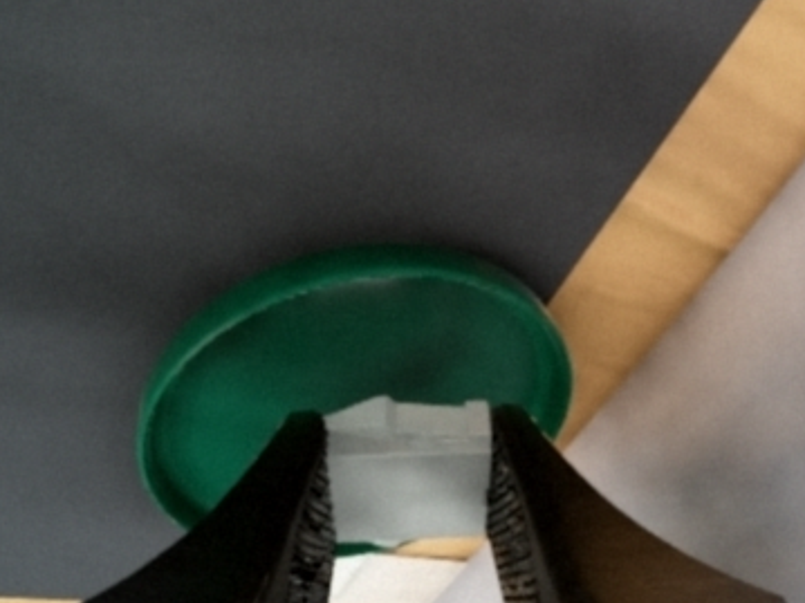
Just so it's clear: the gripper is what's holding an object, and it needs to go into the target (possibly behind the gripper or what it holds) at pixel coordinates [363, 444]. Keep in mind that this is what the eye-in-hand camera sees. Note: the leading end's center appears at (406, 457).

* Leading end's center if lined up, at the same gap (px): (382, 515)

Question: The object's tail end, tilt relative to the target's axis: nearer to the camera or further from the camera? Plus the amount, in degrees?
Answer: Nearer, 8°

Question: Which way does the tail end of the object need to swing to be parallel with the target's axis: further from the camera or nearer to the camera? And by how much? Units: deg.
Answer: Further, 8°

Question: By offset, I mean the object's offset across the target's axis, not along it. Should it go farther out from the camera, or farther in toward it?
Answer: Farther out from the camera, 16 mm.

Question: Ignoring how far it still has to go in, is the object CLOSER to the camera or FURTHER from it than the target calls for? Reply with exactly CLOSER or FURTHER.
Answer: CLOSER
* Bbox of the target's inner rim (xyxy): [147, 278, 566, 557]
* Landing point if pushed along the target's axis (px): (384, 384)
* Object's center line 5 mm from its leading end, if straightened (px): (413, 481)
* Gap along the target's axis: 17 mm
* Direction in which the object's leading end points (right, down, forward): [-0.01, -0.76, 0.64]

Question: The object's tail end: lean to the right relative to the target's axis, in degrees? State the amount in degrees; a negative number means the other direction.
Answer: -11

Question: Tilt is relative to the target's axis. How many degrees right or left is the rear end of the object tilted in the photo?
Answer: 11° left.
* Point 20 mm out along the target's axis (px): (386, 529)
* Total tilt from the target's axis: 14°
